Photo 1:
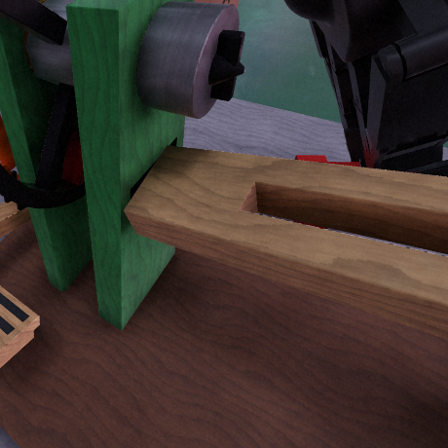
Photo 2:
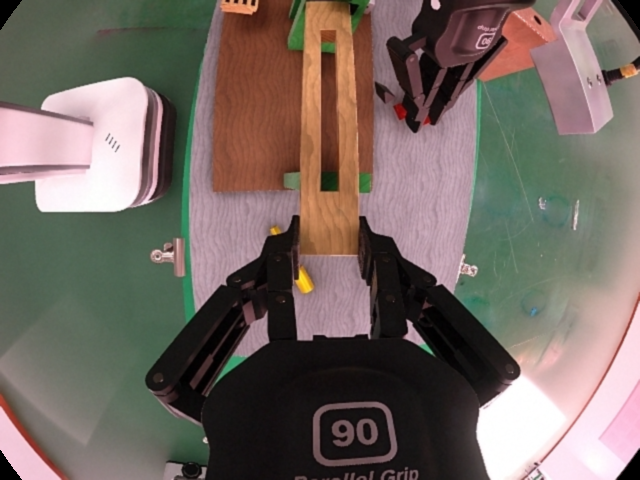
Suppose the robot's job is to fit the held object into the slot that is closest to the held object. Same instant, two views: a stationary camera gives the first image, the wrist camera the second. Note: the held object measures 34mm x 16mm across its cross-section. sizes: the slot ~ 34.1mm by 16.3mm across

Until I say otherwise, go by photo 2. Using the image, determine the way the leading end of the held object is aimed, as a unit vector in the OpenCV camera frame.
[0.00, -1.00, -0.02]
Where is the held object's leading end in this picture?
(327, 7)
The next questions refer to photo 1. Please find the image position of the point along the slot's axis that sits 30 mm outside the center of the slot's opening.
(229, 205)
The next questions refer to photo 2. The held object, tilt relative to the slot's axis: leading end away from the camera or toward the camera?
away
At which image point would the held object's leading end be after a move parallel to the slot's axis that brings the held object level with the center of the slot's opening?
(327, 5)
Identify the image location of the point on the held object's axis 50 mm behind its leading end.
(328, 48)
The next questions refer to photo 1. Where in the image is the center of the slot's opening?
(154, 178)
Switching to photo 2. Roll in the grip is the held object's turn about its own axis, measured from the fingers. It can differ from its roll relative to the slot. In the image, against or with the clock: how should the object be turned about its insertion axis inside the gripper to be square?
with the clock
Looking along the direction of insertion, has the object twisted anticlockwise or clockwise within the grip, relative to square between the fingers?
anticlockwise
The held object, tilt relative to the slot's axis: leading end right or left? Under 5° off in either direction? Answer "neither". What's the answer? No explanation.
neither
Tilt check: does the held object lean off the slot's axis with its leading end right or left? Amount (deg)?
left, 1°
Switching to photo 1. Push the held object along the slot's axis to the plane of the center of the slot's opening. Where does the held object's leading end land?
(146, 187)
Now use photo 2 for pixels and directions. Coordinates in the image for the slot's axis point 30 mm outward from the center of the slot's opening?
(335, 34)
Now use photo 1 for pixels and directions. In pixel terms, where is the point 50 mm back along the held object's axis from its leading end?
(298, 222)
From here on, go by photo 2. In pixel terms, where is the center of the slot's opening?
(335, 7)
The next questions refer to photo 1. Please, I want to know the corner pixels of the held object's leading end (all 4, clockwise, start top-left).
(166, 143), (175, 171), (135, 234), (121, 210)
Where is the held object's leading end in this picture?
(151, 189)
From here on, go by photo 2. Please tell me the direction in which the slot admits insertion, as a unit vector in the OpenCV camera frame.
[0.02, -0.97, -0.24]
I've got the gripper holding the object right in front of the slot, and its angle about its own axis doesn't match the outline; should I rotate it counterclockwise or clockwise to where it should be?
Rotate it 12° clockwise.
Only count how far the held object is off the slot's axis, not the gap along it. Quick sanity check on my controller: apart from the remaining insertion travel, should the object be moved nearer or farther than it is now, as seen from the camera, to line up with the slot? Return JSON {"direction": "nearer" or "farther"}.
{"direction": "farther"}
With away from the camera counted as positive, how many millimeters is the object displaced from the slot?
-2 mm
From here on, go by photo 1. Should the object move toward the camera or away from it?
away
